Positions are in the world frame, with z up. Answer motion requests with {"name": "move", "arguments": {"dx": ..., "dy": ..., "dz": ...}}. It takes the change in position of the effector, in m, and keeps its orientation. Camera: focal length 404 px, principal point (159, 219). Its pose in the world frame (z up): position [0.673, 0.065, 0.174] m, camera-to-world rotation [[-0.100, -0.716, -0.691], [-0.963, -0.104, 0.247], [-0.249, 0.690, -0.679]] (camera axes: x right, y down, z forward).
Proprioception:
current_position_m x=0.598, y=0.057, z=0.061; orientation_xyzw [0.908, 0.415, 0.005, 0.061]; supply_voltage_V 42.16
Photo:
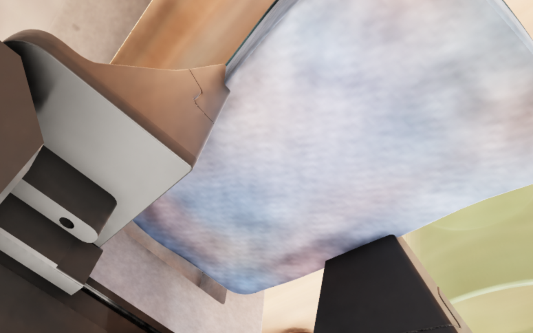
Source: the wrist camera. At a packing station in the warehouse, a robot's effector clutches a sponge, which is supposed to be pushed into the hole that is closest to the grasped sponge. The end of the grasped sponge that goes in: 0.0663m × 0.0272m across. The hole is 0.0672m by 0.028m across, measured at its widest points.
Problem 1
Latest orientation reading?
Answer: [0.908, 0.415, 0.005, 0.061]
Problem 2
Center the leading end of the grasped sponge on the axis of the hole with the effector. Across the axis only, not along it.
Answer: {"name": "move", "arguments": {"dx": -0.002, "dy": -0.002, "dz": -0.004}}
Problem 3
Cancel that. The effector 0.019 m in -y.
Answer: {"name": "move", "arguments": {"dx": 0.000, "dy": -0.019, "dz": 0.000}}
